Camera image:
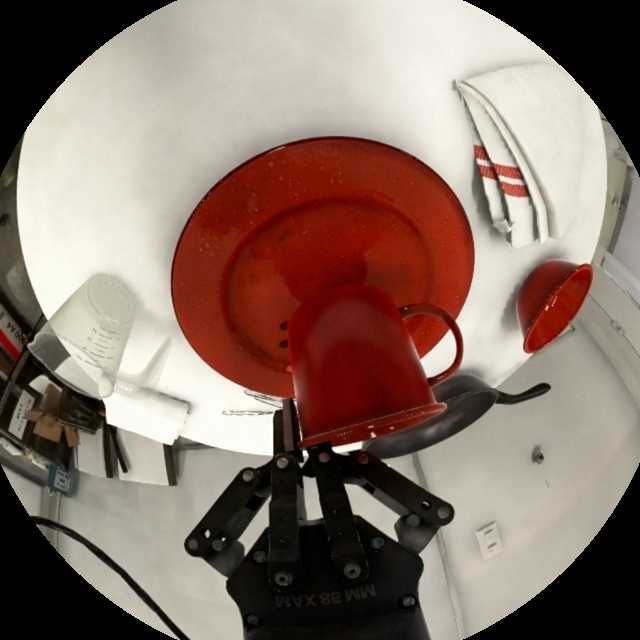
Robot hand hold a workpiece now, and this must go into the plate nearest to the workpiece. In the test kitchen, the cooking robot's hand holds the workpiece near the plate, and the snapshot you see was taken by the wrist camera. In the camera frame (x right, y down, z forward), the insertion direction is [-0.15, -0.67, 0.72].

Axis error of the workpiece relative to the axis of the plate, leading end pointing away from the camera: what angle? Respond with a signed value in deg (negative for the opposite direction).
-13

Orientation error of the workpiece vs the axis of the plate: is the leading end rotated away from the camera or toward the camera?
toward
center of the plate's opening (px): (337, 305)
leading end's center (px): (342, 321)
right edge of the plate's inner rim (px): (464, 265)
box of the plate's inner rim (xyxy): [185, 146, 464, 386]
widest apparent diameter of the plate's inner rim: 284 px
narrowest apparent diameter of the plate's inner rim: 235 px
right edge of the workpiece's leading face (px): (393, 305)
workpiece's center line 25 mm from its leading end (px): (350, 351)
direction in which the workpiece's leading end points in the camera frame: [-0.19, -0.82, 0.55]
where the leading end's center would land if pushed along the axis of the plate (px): (336, 304)
